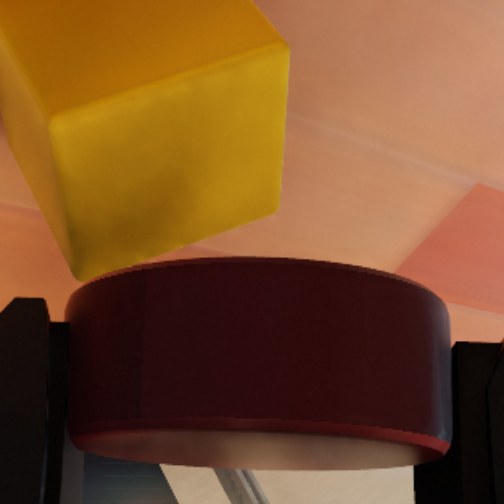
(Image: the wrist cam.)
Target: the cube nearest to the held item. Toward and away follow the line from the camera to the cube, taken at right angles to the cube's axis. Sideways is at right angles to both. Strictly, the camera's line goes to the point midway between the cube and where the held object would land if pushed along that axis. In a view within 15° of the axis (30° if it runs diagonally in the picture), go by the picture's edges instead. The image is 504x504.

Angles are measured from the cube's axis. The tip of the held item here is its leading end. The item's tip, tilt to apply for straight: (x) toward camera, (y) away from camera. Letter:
y

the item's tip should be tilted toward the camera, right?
no

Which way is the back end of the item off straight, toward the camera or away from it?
Away from the camera, by 15.8°.

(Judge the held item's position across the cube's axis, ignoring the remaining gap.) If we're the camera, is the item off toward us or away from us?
away from us

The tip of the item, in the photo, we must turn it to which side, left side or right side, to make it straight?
left

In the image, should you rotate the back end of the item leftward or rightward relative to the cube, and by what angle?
Rightward, 32.1°
